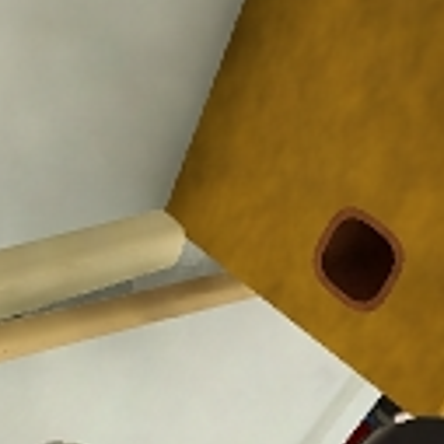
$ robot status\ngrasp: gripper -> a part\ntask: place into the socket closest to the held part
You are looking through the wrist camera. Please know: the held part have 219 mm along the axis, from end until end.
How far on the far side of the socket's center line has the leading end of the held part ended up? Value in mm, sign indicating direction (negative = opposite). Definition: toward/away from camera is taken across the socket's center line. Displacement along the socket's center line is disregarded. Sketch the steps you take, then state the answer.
Leading end at (165, 237), socket at (356, 260)
Gap along the axis ≈ 29.1 mm
Pushed straight in, it lands at (304, 214)
Its miss has a component of 42.6 px farther from the camera
Scale that way ≈ 6.03 px/mm
Offset = 42.6 / 6.03 = 7.1 mm
=> +7.1
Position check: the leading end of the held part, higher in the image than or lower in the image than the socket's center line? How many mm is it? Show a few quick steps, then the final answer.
Leading end at (165, 237), socket at (356, 260)
Gap along the axis ≈ 29.1 mm
Pushed straight in, it lands at (304, 214)
Its miss has a component of 55.4 px up in the image
Scale that way ≈ 7.19 px/mm
Offset = 55.4 / 7.19 = 7.7 mm
=> Higher, 7.7 mm
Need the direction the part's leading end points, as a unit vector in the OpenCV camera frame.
[0.64, -0.24, 0.73]
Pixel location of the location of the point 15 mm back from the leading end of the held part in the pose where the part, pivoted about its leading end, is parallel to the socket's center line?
(70, 253)
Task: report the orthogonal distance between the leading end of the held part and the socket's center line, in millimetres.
10.5 mm
